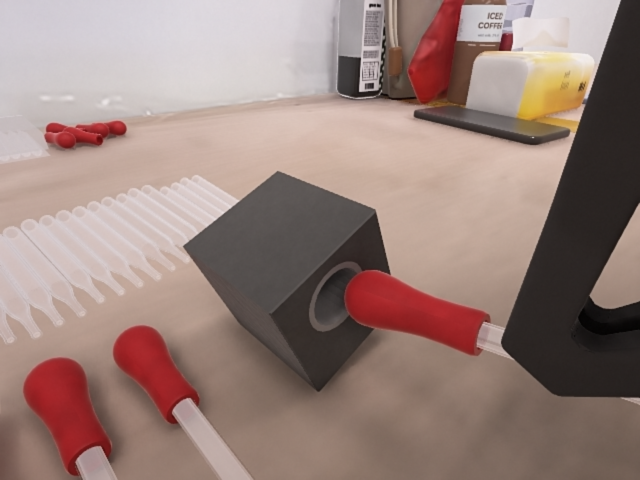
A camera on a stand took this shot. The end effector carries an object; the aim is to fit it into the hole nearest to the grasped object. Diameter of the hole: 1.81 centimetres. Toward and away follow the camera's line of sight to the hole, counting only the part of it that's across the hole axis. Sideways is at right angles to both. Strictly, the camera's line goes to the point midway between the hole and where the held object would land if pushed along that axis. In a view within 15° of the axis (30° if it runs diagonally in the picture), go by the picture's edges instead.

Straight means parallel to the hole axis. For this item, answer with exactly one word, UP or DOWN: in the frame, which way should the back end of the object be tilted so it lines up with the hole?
DOWN
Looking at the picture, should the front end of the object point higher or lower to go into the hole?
higher
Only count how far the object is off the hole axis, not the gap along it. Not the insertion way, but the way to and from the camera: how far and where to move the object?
1.7 mm closer to the camera
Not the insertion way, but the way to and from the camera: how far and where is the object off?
1.7 mm too far from the camera
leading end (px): [350, 290]
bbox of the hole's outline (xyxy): [314, 267, 359, 325]
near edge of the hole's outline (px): [321, 287]
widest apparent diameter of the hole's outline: 64 px
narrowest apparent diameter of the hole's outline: 35 px
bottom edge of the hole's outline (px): [321, 324]
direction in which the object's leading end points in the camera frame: [-0.76, -0.19, 0.63]
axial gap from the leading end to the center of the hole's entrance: 1.4 mm
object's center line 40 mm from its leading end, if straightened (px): [481, 368]
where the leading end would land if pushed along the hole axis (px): [346, 288]
